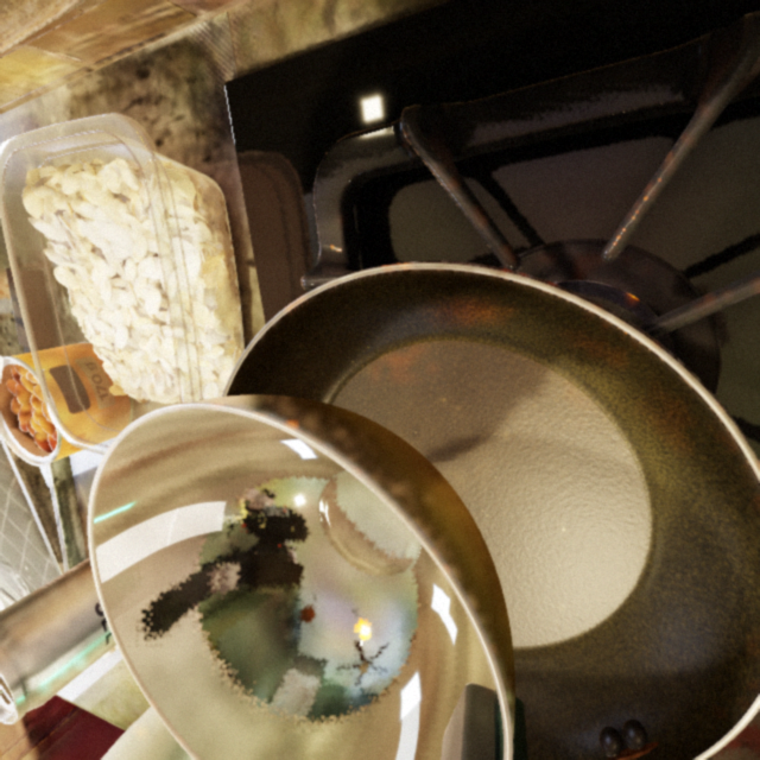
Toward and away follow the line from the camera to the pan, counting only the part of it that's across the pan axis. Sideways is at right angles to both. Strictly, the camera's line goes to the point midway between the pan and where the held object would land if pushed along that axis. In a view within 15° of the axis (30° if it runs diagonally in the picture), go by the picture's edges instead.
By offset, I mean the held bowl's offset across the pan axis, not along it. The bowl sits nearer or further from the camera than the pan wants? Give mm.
Nearer, 2.2 mm.
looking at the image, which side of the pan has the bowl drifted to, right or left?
left
